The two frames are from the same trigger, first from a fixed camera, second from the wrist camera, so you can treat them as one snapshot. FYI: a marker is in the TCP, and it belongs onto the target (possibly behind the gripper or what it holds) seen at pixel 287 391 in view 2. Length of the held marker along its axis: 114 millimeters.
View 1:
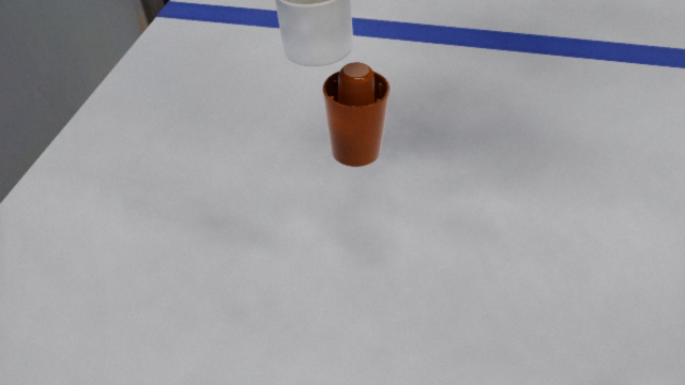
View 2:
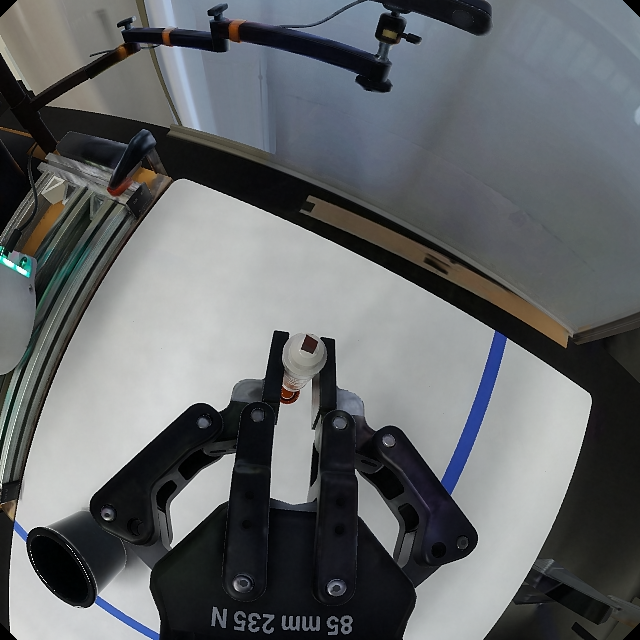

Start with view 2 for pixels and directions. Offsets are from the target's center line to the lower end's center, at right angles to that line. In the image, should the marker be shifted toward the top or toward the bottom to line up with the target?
Toward the bottom
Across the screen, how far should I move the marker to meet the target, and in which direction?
4.1 mm to the left
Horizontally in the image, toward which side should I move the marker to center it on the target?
The left.
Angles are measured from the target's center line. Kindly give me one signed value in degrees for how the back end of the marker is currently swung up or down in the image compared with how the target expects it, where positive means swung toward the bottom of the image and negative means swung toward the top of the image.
-3°
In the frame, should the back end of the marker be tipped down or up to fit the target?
down
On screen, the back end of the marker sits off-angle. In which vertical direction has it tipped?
Up
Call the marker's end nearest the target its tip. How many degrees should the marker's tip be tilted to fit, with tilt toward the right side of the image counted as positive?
2°
